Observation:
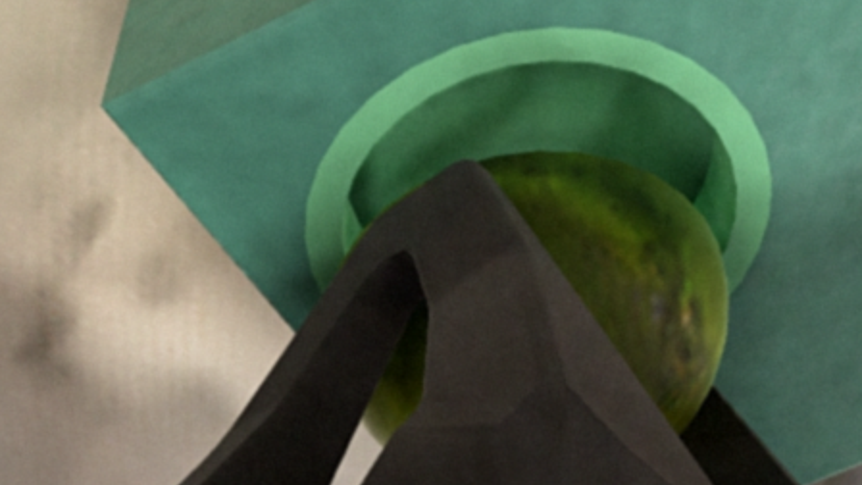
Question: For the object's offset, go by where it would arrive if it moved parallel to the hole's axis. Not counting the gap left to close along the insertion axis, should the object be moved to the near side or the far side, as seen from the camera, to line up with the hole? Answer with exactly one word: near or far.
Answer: near
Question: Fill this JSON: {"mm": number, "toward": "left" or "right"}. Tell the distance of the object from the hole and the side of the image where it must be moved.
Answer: {"mm": 3, "toward": "right"}
